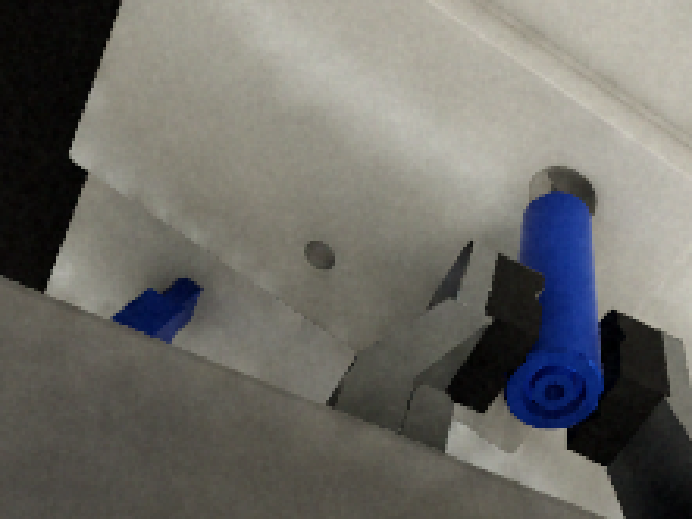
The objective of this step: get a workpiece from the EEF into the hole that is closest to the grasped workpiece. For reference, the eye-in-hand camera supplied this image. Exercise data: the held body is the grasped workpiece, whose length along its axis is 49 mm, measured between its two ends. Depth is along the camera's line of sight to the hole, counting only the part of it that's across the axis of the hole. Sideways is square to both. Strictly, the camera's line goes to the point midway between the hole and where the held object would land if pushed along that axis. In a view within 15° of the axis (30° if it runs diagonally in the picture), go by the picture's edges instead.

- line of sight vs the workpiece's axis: 32°
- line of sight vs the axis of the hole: 36°

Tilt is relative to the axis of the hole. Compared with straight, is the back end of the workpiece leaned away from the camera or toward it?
Toward the camera

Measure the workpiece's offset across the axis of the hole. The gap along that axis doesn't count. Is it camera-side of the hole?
No.
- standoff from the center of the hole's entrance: 4.8 mm
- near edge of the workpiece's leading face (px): (570,192)
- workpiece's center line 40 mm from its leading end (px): (554,349)
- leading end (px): (556,221)

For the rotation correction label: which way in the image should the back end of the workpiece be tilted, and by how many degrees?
Left, 14°

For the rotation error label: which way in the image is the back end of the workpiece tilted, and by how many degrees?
Right, 14°
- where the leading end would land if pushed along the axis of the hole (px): (562,210)
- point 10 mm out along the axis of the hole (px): (548,222)
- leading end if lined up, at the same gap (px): (555,209)
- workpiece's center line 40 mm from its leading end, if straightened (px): (489,354)
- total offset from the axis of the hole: 3.3 mm
